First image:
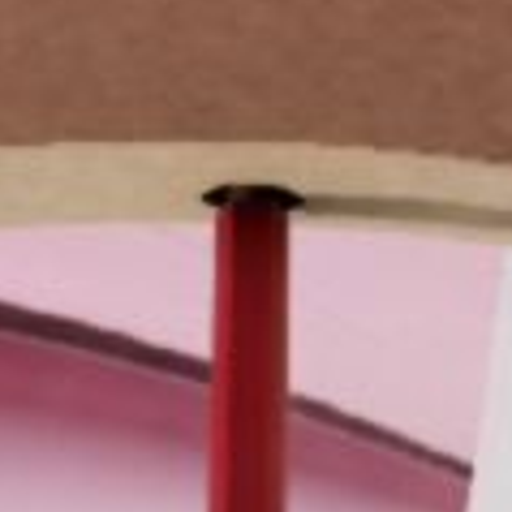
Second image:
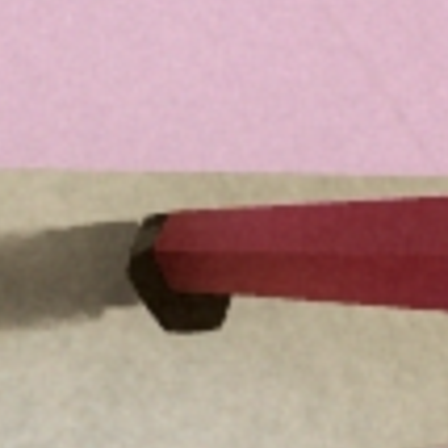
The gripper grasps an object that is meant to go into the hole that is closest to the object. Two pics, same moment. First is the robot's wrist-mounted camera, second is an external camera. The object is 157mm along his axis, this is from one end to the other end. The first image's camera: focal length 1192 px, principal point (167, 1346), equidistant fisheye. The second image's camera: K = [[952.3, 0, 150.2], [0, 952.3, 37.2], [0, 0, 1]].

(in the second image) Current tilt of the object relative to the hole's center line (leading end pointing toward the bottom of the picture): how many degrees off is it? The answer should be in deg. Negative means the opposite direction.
-16.0

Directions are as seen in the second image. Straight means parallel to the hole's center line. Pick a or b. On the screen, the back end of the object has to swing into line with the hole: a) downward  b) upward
b

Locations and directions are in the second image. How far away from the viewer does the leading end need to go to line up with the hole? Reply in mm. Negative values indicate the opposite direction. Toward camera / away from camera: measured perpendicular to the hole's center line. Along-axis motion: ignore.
-0.8

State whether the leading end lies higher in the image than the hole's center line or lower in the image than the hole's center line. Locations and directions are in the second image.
higher

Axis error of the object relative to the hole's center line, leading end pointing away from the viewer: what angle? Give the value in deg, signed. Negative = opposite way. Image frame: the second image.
7.9

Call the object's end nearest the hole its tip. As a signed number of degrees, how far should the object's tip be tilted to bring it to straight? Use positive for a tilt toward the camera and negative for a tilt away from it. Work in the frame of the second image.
+7.9°
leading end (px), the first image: (252, 215)
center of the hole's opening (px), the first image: (253, 199)
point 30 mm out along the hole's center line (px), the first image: (247, 420)
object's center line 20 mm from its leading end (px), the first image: (250, 343)
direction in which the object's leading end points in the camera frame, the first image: [0.03, -0.95, -0.31]
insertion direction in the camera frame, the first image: [0.02, -0.81, -0.59]
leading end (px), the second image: (190, 249)
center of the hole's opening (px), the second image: (183, 271)
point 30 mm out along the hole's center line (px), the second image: (384, 154)
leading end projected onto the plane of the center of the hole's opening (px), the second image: (181, 255)
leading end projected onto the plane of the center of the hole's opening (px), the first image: (252, 203)
